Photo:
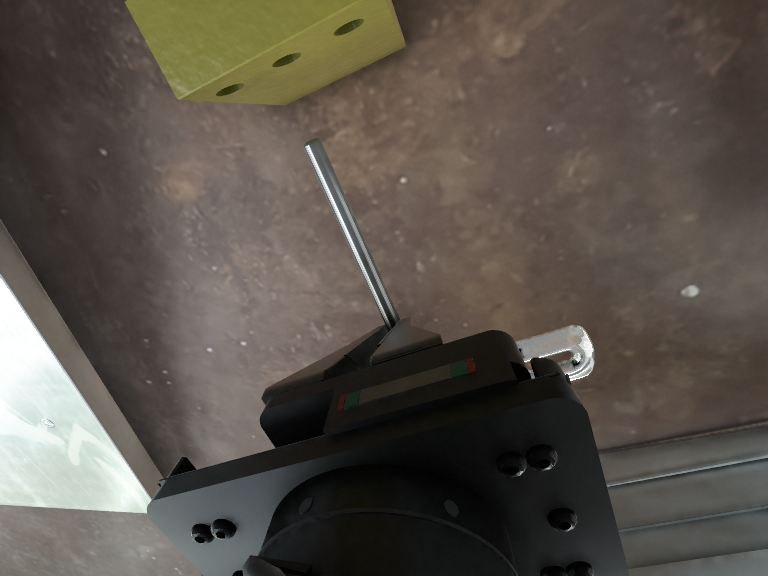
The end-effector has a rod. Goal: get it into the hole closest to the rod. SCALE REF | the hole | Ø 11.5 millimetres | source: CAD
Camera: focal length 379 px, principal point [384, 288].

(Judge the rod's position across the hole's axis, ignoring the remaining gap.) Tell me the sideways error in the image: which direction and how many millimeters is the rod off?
Left, 4 mm
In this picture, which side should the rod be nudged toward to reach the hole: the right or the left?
It should be nudged toward the right.
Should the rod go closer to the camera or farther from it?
Farther
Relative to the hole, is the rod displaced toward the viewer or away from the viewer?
Toward the viewer
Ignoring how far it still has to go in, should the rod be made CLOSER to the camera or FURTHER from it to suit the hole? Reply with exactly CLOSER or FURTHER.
FURTHER
